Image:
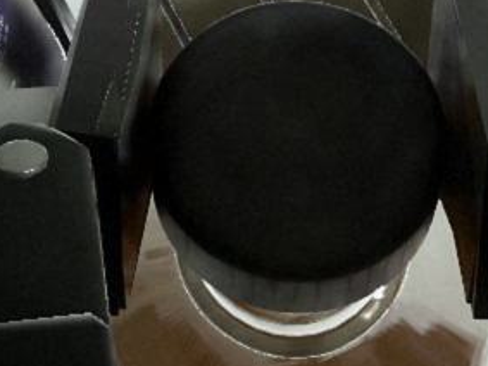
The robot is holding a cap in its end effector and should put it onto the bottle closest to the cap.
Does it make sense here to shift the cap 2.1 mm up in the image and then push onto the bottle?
Not yet. That move goes the wrong way. Swing the cap's rear end 8 deg down in the image, pivoting on its lower end. Move the cap 2.1 mm down in the image. Then push it straight on.
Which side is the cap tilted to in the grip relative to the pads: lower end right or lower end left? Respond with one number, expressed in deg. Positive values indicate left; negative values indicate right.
0
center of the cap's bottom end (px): (293, 171)
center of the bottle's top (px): (291, 215)
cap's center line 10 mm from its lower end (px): (296, 134)
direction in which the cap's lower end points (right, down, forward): [0.05, 0.50, 0.87]
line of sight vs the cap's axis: 21 deg
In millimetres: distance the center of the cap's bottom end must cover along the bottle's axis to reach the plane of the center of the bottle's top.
Can't tell exactly when looking along the axis: roughly 8 to 25 mm. A look from the side would help.
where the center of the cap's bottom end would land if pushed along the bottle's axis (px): (293, 197)
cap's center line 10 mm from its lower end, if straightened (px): (294, 148)
